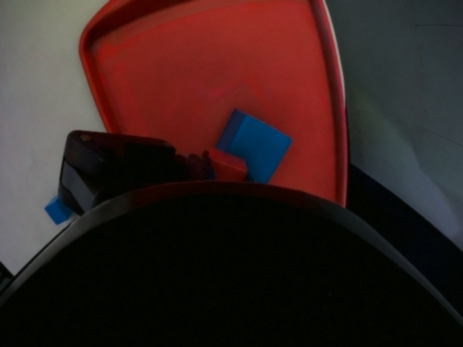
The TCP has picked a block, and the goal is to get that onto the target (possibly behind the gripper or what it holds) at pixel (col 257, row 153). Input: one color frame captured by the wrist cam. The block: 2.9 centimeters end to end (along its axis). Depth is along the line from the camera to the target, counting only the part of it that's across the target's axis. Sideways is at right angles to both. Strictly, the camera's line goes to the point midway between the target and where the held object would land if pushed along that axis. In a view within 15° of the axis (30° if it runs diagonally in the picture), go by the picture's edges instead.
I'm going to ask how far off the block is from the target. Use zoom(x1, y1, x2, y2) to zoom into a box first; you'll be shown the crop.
zoom(70, 0, 340, 270)
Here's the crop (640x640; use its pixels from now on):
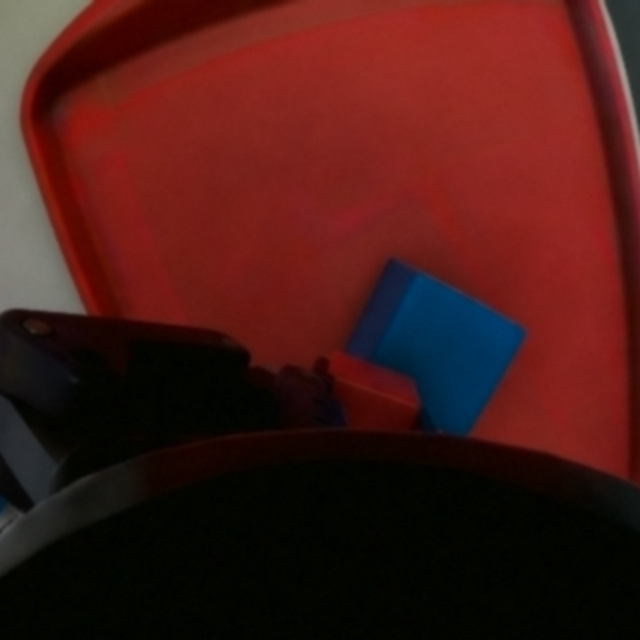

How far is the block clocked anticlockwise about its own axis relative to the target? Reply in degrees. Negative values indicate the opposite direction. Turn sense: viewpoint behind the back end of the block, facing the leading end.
6

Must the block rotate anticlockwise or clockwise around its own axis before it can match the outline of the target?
Clockwise

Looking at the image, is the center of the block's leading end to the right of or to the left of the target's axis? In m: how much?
0.0325 m left

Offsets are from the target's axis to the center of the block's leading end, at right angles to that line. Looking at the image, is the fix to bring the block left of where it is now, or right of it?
The fix is to bring it right.

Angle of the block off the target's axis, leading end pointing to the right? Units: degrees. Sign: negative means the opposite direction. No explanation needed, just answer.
5

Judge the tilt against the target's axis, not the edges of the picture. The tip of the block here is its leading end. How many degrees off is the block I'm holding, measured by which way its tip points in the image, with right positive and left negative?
5°

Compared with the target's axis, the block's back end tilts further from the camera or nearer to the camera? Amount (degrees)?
10° nearer

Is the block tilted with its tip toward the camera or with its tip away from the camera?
It's tilted 10° with its tip away from the camera.

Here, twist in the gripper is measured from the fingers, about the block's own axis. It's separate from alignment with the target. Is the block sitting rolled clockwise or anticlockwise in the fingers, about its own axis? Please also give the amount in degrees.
8° anticlockwise

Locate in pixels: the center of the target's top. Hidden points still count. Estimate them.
(444, 363)

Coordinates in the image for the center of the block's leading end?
(361, 401)

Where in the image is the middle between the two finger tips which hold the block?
(359, 410)

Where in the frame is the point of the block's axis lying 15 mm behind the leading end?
(359, 416)

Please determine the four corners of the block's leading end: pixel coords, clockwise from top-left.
(335, 349), (415, 377), (385, 450), (309, 424)

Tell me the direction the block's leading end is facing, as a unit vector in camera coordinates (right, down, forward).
[-0.01, -0.33, 0.94]

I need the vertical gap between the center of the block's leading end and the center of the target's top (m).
0.0047

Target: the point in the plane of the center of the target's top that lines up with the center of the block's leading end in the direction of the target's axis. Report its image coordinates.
(359, 396)

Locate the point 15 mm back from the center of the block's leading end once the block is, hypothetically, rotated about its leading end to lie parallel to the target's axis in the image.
(367, 420)

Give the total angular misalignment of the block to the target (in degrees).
11
